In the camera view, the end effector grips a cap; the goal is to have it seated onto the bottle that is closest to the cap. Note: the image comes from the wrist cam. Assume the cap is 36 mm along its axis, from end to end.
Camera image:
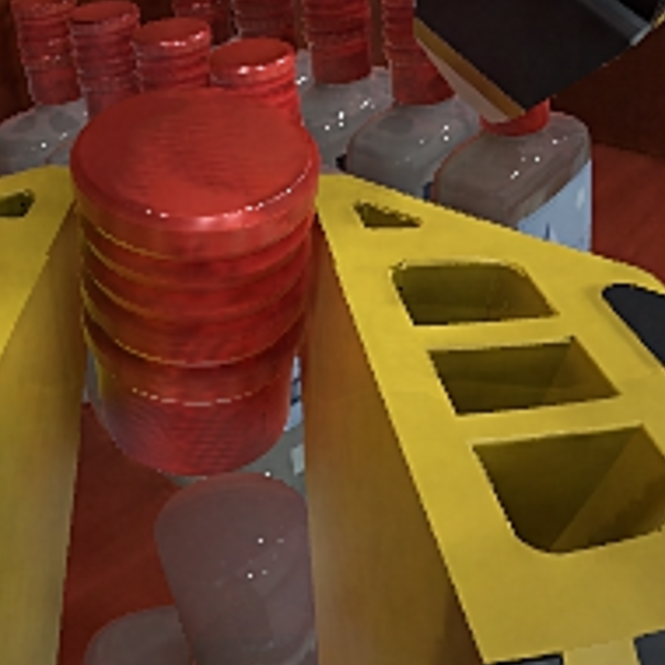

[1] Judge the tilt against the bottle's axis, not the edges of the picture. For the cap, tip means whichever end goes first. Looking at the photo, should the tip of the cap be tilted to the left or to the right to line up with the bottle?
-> To the right.
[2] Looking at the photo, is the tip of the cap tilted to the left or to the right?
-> To the left.
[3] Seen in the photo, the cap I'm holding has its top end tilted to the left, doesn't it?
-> No
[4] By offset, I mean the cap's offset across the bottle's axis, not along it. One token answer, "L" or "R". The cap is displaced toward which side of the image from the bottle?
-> L
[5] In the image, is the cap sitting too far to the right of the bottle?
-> No
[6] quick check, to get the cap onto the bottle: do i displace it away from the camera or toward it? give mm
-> toward the camera, 4.5 mm
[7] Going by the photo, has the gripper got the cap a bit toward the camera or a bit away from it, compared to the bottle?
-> A bit away from the camera, 4.5 mm.
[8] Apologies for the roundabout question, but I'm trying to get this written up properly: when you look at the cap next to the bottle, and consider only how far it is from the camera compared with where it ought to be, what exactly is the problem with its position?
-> It's too far from the camera
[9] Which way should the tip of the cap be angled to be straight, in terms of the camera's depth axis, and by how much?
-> Toward the camera, 9.0°
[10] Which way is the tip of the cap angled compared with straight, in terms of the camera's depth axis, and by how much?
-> Away from the camera, 9.0°
